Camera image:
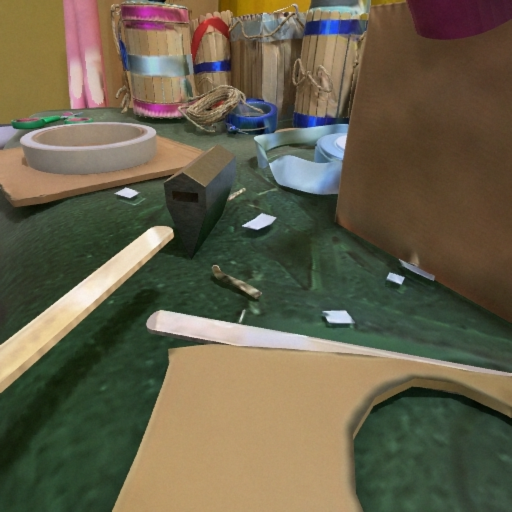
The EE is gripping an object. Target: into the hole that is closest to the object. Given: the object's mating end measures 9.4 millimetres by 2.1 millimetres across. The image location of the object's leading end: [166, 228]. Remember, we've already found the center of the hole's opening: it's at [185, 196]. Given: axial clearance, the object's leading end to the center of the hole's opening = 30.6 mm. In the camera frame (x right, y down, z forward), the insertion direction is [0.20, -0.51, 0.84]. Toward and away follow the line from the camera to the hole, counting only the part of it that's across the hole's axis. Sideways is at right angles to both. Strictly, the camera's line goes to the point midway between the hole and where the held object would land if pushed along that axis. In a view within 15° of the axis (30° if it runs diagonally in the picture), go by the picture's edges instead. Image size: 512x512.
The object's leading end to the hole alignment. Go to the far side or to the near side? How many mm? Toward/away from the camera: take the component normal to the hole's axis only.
4.1 mm to the far side
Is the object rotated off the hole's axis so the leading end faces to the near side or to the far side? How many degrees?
8.3 deg to the near side
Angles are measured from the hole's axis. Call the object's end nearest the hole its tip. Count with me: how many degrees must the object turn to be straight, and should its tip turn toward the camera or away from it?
8.3 degrees, away from the camera.
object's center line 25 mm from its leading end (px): [117, 268]
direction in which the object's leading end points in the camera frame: [0.35, -0.52, 0.77]
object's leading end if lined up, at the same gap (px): [152, 228]
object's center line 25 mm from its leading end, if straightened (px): [128, 267]
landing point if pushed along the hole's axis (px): [197, 196]
